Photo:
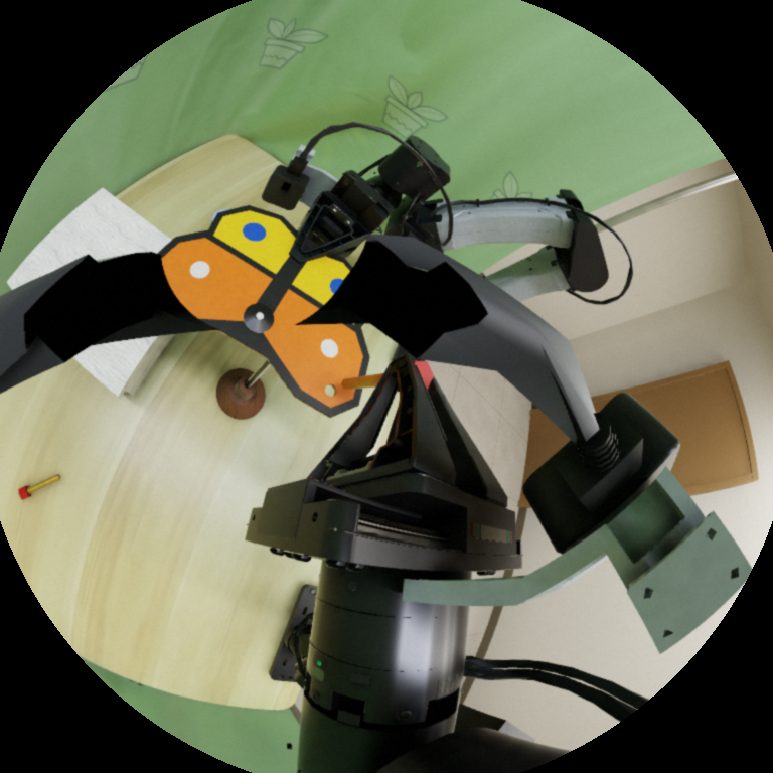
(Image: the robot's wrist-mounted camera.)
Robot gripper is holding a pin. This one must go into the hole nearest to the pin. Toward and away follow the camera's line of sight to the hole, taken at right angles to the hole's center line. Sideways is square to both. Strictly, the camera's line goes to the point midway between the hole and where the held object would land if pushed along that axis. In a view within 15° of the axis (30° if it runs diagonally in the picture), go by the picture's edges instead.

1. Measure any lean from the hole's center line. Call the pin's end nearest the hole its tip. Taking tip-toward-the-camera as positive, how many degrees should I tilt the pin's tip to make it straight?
5 degrees

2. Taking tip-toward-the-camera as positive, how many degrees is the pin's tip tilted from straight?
-5 degrees

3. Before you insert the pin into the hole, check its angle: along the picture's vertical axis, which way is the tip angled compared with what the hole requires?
Up

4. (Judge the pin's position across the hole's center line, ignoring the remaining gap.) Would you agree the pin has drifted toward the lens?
No

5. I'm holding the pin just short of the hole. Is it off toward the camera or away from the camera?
It's off away from the camera.
